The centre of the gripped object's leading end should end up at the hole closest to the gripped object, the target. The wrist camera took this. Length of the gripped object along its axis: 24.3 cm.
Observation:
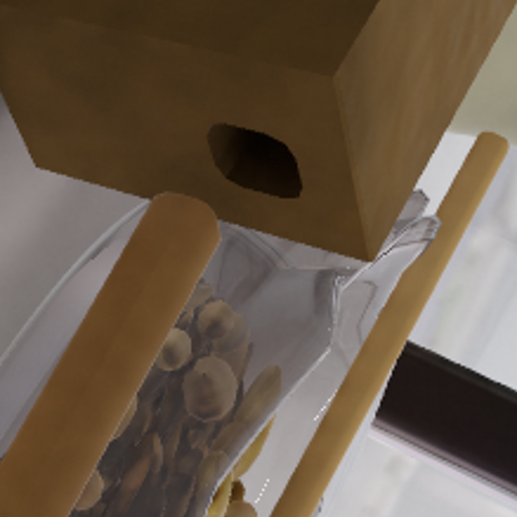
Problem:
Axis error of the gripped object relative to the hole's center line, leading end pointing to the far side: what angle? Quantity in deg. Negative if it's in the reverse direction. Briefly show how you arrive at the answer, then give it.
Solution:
If it were straight, the gripped object would be seen about 62° from end-on
It's seen about 64° from end-on
Its tail end leans 64 - 62 = 2° to the far side, so its leading end points to the near side
Answer: -2
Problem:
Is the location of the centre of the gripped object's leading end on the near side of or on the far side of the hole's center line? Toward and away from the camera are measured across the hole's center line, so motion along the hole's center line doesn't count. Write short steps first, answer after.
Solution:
Leading end at (191, 211), hole at (254, 161)
Gap along the axis ≈ 9.6 mm
Pushed straight in, it lands at (236, 139)
Its miss has a component of 9.7 px to the near side
Scale that way ≈ 5.2 px/mm
Offset = 9.7 / 5.2 = 1.9 mm
Answer: Near side
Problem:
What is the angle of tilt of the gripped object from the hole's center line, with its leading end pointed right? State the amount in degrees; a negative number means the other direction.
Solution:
-2
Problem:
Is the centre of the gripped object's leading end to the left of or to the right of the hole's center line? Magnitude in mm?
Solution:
Left, 2.7 mm
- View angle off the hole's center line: 59°
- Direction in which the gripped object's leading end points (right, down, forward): [0.48, -0.82, 0.31]
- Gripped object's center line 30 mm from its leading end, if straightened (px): (38, 459)
